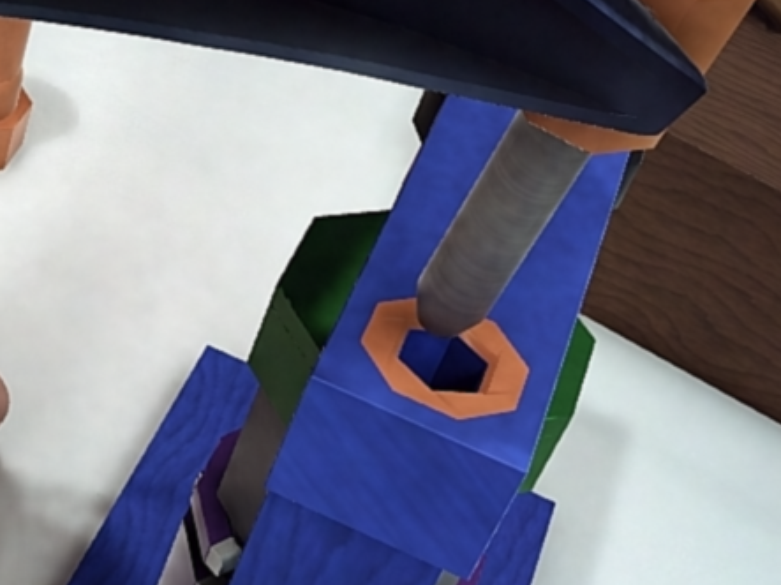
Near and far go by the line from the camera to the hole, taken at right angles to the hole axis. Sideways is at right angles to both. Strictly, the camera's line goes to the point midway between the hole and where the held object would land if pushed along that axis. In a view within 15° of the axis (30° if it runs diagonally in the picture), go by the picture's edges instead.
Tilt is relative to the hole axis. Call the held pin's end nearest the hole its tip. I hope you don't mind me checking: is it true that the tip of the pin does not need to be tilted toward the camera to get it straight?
No

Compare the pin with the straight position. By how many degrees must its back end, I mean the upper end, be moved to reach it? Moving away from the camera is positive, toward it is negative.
+8°

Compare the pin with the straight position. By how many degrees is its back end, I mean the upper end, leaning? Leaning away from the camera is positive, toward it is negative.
-8°

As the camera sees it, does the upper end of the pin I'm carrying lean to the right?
Yes

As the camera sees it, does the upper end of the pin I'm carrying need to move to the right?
No

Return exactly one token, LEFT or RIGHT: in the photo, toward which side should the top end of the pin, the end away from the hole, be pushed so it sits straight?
LEFT

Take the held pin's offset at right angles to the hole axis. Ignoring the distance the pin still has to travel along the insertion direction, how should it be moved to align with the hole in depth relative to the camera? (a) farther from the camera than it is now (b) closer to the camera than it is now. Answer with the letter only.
b

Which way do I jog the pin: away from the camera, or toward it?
toward

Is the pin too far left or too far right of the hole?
left
